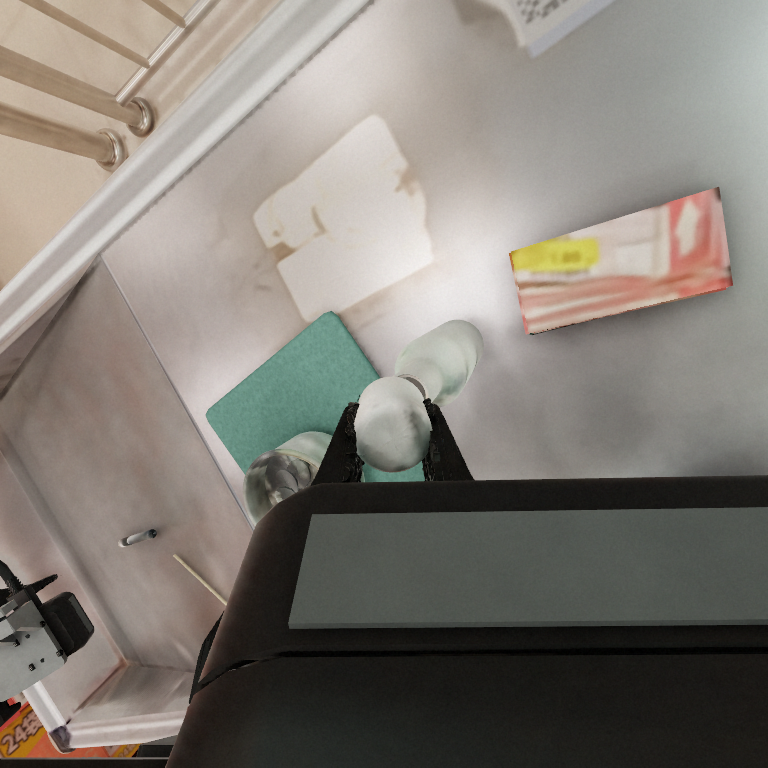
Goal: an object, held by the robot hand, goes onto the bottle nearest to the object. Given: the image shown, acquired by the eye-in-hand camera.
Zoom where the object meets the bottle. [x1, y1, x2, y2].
[290, 310, 450, 470]
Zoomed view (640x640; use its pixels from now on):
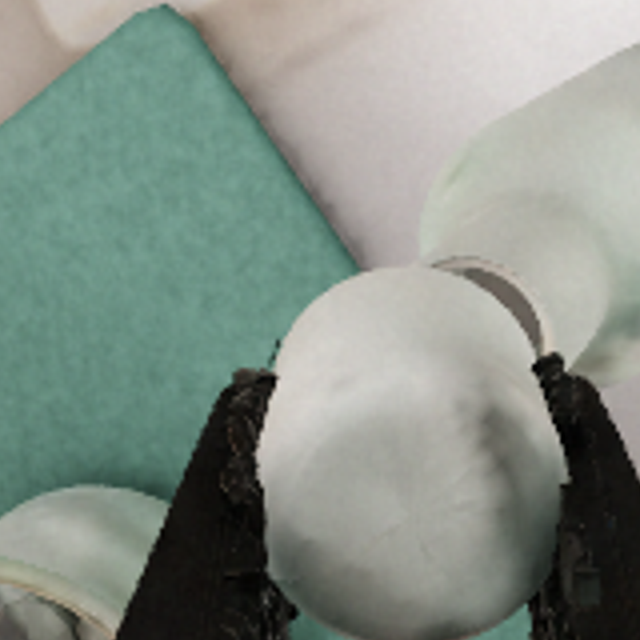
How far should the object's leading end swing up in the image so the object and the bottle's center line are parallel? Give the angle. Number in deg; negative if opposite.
0
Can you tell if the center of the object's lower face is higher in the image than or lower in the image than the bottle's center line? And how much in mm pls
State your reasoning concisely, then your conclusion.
Leading end at (406, 397), bottle at (469, 340)
Gap along the axis ≈ 20.0 mm
Pushed straight on, it lands at (468, 336)
Its miss has a component of 3.7 px up in the image
Scale that way ≈ 9.76 px/mm
Offset = 3.7 / 9.76 = 0.4 mm
So: 0.4 mm higher
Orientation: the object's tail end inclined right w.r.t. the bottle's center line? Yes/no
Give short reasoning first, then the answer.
Leading end at (406, 397)
20 mm back along its center line: (408, 481)
If it were straight, that would be at (326, 475)
The difference has a component of 78.5 px right
At about 12.6 px/mm, that's 78.5 / 12.6 = 6.2 mm
Its tail end leans asin(6.2 / 20) = 18° that way, so its leading end points left
So: yes
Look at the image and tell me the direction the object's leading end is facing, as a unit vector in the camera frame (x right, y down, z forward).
[0.01, -0.26, 0.97]
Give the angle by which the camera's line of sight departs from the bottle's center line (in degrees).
22
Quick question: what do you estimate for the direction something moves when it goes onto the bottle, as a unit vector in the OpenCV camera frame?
[0.32, -0.24, 0.92]
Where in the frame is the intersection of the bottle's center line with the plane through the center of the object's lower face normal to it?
(407, 401)
